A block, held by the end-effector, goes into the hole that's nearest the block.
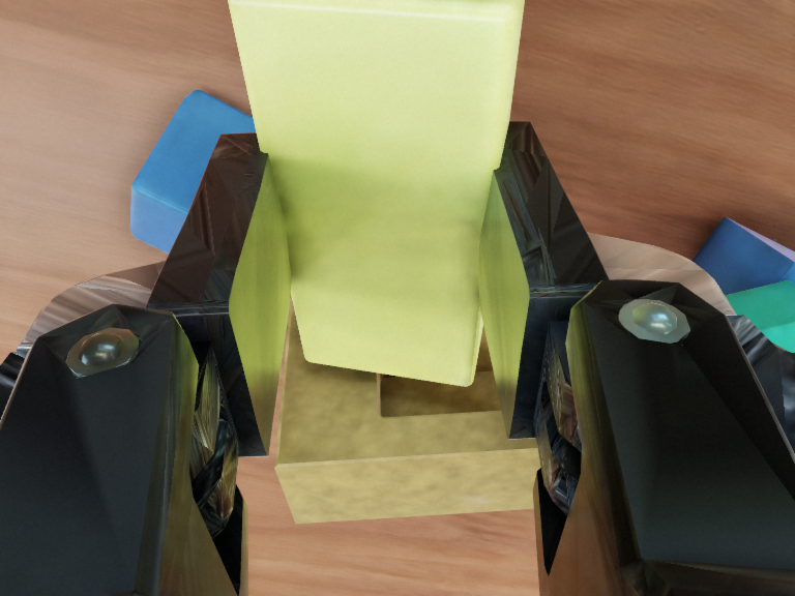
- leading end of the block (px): [396, 343]
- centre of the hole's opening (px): [463, 369]
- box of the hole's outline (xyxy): [374, 326, 562, 418]
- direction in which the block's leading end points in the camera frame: [0.02, 0.70, 0.72]
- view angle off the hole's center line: 36°
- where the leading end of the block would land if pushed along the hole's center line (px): [397, 371]
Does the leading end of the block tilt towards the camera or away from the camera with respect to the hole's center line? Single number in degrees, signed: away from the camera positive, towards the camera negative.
-1
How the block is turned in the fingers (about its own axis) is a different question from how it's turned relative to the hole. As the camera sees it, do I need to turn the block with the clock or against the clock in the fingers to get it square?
against
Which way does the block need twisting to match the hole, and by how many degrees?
Counterclockwise, 15°
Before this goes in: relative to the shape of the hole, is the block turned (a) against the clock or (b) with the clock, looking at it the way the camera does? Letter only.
b
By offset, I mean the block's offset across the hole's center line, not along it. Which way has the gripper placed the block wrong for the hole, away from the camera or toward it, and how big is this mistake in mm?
Toward the camera, 1 mm.
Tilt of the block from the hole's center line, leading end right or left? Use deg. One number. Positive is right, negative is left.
-1
